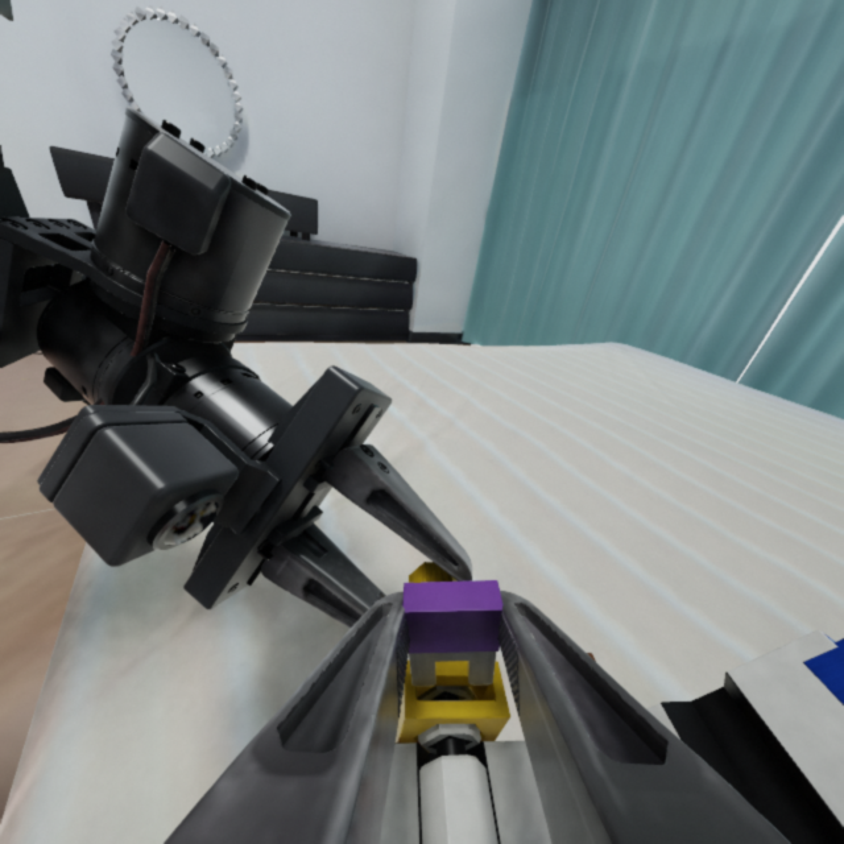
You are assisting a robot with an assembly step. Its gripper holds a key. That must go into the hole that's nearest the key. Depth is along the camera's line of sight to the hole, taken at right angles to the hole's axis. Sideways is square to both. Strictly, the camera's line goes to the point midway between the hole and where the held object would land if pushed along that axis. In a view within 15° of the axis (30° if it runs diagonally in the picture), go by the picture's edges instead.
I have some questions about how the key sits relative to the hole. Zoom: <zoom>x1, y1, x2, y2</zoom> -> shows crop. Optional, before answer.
<zoom>380, 580, 550, 750</zoom>
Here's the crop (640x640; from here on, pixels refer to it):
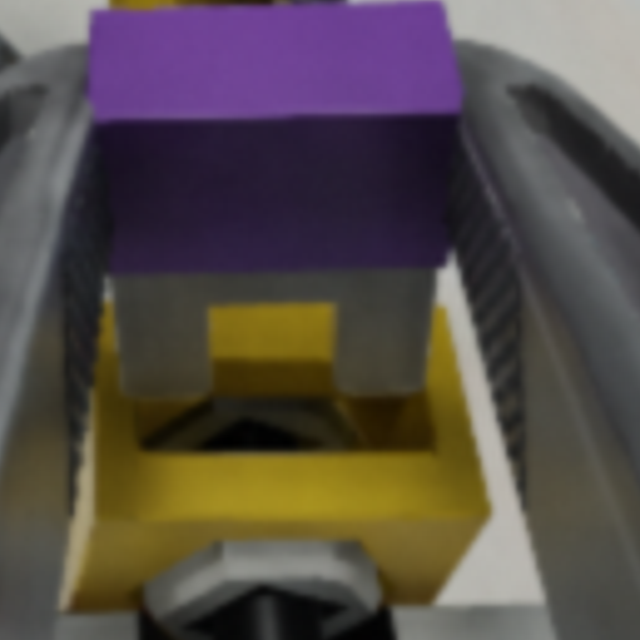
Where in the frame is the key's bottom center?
(271, 384)
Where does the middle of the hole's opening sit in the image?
(285, 406)
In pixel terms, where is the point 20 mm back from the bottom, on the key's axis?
(271, 248)
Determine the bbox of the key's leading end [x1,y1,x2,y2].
[133, 362, 413, 407]
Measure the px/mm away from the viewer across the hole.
13.1
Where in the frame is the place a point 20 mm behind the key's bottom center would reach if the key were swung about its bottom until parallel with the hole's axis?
(326, 253)
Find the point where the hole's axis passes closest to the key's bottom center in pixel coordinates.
(293, 388)
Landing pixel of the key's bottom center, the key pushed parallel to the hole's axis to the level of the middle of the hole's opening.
(264, 402)
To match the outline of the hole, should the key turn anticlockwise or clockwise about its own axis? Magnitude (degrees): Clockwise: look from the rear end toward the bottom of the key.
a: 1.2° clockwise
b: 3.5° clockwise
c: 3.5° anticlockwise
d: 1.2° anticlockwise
c
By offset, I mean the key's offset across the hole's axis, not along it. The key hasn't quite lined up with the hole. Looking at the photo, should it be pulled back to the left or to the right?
It should be pulled back to the right.
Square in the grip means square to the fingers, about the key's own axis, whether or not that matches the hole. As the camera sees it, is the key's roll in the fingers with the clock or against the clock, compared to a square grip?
against the clock
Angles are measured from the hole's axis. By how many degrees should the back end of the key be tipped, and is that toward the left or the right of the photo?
10.3°, toward the right.
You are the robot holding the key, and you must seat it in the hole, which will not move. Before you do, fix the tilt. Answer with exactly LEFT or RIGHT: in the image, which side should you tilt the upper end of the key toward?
RIGHT
